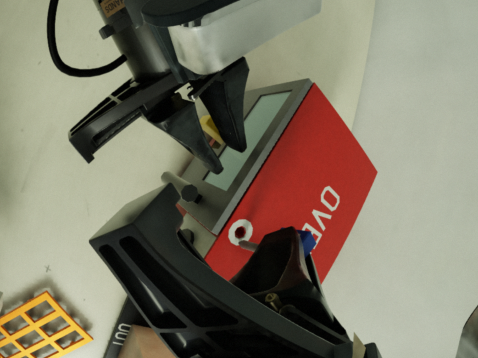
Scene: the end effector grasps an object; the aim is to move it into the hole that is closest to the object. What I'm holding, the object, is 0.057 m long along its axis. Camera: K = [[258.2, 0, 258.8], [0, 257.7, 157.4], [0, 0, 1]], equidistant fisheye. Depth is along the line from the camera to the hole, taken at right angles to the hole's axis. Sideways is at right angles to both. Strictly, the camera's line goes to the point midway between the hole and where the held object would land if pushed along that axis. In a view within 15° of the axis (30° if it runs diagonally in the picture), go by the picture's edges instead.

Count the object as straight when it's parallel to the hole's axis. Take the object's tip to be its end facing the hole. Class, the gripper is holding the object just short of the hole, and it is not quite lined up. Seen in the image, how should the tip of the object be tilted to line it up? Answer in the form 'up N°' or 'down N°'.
up 11°

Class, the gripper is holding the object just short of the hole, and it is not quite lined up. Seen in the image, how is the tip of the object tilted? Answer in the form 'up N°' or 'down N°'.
down 11°

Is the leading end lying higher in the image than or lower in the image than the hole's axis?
lower

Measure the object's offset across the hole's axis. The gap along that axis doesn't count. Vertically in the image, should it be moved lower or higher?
Higher
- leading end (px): [239, 242]
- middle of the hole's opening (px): [240, 232]
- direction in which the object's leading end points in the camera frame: [-0.63, 0.09, 0.78]
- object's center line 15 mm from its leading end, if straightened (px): [250, 250]
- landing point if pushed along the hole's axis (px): [238, 242]
